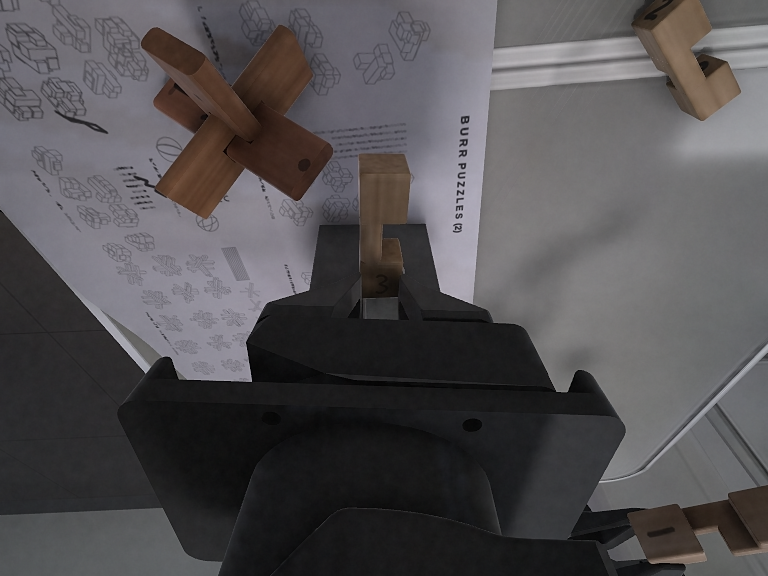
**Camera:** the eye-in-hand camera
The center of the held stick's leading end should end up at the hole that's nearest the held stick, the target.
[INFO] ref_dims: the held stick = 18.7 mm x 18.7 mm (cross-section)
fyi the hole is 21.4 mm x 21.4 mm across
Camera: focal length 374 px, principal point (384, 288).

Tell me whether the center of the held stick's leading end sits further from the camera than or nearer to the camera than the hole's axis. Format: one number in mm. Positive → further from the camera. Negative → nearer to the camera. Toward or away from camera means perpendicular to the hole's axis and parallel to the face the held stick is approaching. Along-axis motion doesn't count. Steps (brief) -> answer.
Leading end at (379, 285), hole at (386, 313)
Gap along the axis ≈ 14.7 mm
Pushed straight in, it lands at (379, 306)
Its miss has a component of 6.4 px further from the camera
Scale that way ≈ 1.42 px/mm
Offset = 6.4 / 1.42 = 4.5 mm
Final answer: 4.5

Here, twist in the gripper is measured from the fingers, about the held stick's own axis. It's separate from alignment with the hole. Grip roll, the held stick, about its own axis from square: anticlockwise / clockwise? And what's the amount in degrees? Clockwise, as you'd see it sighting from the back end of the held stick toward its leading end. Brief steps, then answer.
Across its leading end, its midline runs from (359, 286) to (398, 284)
Square in the fingers, that would run from (359, 284) to (398, 286)
So it's rolled about 6° anticlockwise
Final answer: 6° anticlockwise

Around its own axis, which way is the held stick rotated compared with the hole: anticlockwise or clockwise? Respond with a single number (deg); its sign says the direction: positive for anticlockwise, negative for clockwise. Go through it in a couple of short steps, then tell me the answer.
Across its leading end, its midline runs from (359, 286) to (398, 284)
Matched to the hole, that would run from (359, 285) to (398, 285)
So it's rolled about 2° anticlockwise
Final answer: 2

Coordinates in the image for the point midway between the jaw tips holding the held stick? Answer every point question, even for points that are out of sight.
(380, 285)

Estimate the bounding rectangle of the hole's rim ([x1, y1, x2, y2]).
[365, 297, 409, 329]

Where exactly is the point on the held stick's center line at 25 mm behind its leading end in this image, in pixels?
(380, 243)

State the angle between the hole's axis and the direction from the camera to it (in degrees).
43

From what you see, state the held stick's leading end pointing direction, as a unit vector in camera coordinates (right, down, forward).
[-0.04, 0.74, 0.67]

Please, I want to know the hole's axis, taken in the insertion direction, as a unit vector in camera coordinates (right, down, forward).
[-0.01, 0.73, 0.68]

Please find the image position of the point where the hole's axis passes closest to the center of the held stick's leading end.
(387, 291)

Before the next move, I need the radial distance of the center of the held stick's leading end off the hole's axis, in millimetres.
6.0
